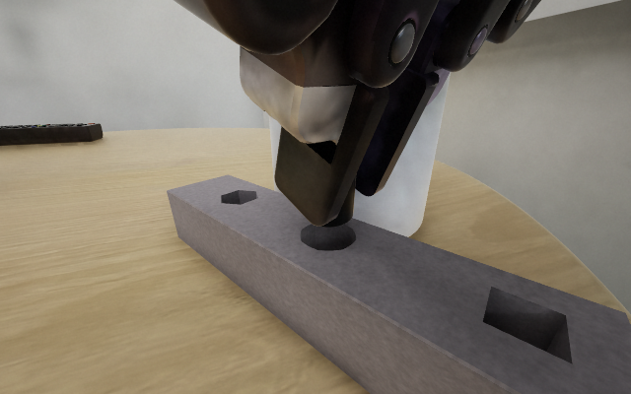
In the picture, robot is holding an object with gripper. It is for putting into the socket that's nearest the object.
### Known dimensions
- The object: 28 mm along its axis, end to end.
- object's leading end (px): [330, 214]
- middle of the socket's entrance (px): [327, 234]
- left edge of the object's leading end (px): [306, 215]
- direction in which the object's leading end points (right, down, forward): [0.08, 0.88, 0.47]
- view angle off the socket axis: 59°
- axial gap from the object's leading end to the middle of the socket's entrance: 5.1 mm
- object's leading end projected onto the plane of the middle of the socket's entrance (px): [329, 227]
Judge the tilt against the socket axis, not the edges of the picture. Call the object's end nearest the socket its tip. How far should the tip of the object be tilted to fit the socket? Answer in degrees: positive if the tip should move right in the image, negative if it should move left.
-4°
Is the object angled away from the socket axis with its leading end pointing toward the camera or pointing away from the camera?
away
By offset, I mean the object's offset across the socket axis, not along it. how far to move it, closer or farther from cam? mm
closer, 4.6 mm
